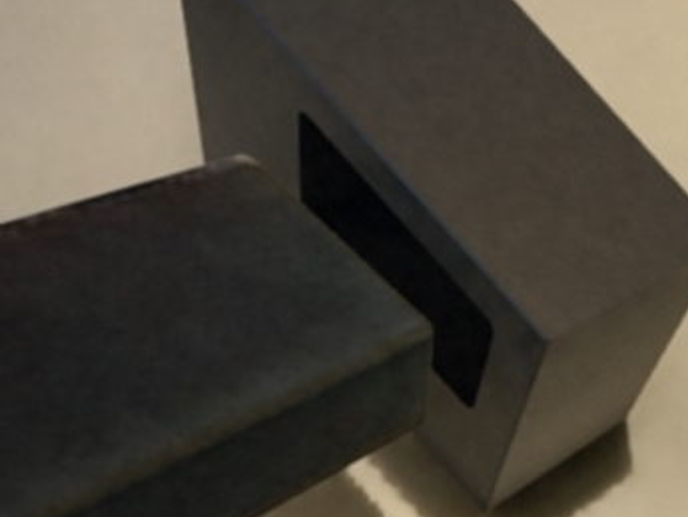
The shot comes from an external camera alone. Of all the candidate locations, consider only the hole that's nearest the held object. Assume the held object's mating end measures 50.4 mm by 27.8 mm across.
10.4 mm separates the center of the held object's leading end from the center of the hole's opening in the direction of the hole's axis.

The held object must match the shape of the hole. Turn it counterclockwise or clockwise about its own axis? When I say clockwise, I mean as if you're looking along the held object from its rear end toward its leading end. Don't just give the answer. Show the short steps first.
Across its leading end, its midline runs from [256, 208] to [436, 375]
Matched to the hole, that would run from [255, 193] to [434, 387]
So it's rolled about 9° counterclockwise
Answer: Clockwise

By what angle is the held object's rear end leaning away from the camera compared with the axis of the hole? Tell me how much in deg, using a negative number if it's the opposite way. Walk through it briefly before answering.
If it were straight, the held object would be seen about 68° from end-on
It's seen about 64° from end-on
Its rear end leans 68 - 64 = 4° closer to the camera, so its leading end points farther from the camera
Answer: -4

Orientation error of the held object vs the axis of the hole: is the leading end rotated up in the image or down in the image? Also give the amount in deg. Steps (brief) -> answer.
Leading end at [345, 290]
50 mm back along its center line: [67, 408]
If it were straight, that would be at [68, 415]
The difference has a component of 6.8 px up in the image
At about 7.23 px/mm, that's 6.8 / 7.23 = 0.9 mm
Its rear end leans asin(0.9 / 50) = 1° that way, so its leading end points down in the image
Answer: Down, 1°

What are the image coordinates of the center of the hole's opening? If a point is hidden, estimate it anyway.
[391, 270]

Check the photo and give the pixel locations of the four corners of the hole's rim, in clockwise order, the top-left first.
[298, 104], [496, 326], [472, 413], [300, 221]

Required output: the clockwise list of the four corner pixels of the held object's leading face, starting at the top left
[248, 147], [441, 323], [432, 421], [262, 263]

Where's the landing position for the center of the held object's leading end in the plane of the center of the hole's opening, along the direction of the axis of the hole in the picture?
[391, 269]
